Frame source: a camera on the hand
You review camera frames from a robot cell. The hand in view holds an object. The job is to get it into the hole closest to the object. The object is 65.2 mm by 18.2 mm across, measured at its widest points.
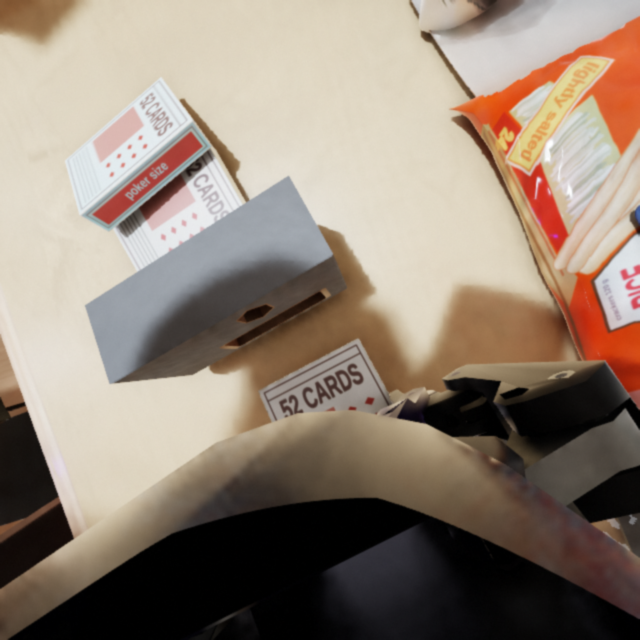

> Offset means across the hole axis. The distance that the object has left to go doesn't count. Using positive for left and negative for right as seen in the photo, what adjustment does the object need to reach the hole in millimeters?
+7 mm

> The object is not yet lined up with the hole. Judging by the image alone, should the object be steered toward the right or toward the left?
Toward the left

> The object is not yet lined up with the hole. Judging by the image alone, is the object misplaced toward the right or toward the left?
Toward the right
